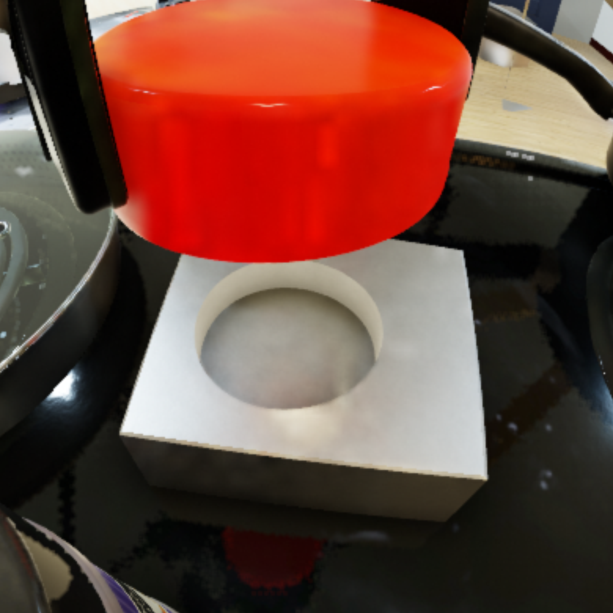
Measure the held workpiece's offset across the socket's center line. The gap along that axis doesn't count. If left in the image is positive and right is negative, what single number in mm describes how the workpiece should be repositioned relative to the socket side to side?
-4 mm
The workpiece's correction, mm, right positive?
4 mm
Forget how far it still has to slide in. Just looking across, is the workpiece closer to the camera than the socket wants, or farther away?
closer
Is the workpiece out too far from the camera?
No
